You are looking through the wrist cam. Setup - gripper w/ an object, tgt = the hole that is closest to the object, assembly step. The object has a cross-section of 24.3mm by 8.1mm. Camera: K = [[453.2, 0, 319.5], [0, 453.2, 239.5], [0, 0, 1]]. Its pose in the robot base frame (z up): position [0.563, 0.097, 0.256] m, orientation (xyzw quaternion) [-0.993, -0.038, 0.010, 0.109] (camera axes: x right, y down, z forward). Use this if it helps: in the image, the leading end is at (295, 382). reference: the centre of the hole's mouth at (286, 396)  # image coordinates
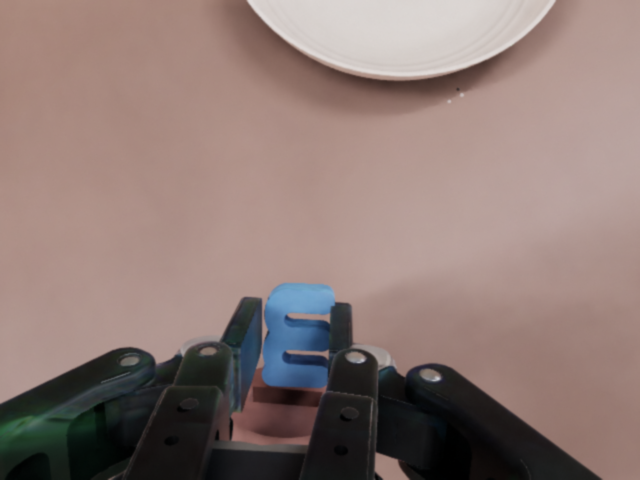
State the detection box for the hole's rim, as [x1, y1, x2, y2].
[247, 386, 322, 407]
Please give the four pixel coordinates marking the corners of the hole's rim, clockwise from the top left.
(253, 386), (322, 392), (321, 407), (247, 401)
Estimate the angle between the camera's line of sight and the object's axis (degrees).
61
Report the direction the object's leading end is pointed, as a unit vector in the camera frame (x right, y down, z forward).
[-0.07, 0.98, 0.21]
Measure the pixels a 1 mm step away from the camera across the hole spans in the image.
1.6
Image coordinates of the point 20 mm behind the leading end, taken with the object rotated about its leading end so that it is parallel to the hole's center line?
(298, 331)
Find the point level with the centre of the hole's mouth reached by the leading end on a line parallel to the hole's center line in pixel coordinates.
(294, 394)
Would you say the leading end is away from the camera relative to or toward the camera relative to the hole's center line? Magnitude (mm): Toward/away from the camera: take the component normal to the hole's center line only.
1.5 mm away
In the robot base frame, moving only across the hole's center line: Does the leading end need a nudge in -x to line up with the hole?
yes
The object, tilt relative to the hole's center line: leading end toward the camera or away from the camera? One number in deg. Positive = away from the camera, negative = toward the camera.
-1
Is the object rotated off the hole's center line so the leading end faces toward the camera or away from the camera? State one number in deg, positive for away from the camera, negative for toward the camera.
-1
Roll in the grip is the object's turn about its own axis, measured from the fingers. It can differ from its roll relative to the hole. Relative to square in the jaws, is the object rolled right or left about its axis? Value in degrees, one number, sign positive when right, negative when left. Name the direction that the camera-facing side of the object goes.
1
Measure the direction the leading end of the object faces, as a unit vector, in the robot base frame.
[-0.01, -0.91, -0.41]
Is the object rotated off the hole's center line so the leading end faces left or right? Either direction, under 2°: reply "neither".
neither
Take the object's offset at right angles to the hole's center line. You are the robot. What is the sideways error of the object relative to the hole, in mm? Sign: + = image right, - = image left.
+3.0 mm
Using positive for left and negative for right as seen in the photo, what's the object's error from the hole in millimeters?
-3.0 mm
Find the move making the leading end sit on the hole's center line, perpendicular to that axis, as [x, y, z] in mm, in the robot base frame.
[-2.9, -0.7, 1.5]
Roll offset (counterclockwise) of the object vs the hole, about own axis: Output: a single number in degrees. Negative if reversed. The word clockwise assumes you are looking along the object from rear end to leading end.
2
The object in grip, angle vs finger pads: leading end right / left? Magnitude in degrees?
2° left
